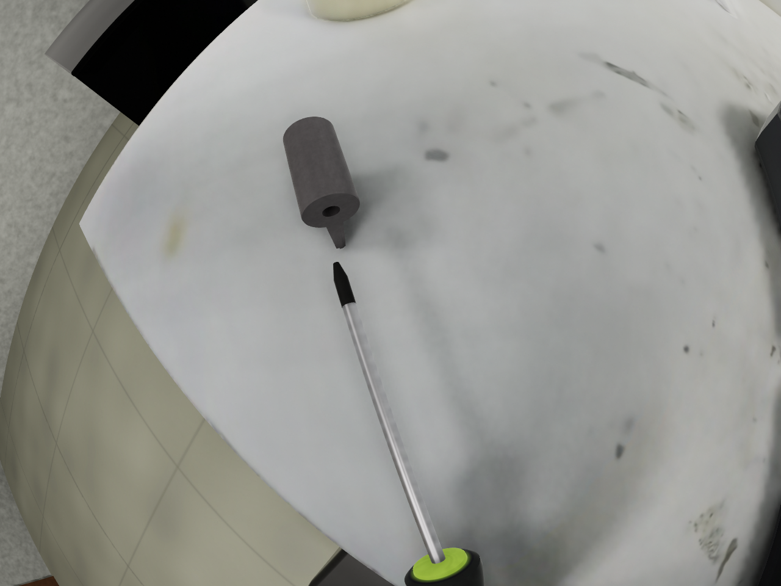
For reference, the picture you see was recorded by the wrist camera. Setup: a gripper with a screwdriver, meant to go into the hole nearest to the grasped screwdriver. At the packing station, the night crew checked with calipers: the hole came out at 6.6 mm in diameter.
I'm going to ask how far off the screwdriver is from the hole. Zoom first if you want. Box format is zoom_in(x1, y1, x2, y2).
zoom_in(190, 120, 430, 360)
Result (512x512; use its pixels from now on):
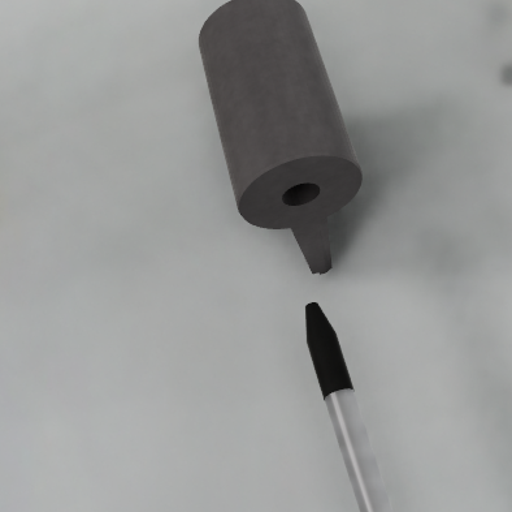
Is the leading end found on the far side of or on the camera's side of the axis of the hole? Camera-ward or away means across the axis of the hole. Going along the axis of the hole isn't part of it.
camera's side
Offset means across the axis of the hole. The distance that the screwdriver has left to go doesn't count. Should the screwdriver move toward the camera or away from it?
away
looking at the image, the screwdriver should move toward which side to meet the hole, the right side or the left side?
the right side
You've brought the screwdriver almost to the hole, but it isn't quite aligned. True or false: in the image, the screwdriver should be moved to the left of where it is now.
False
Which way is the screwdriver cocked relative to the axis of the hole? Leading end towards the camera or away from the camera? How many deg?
1° away
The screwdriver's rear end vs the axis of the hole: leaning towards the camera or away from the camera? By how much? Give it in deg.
1° towards
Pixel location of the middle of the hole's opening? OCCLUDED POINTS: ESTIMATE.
(301, 194)
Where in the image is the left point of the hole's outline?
(282, 200)
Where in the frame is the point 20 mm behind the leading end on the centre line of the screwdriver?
(349, 427)
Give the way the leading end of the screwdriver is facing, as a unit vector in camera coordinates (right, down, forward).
[-0.32, -0.90, 0.28]
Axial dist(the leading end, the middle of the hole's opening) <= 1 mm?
no
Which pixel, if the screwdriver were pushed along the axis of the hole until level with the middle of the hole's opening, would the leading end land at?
(276, 185)
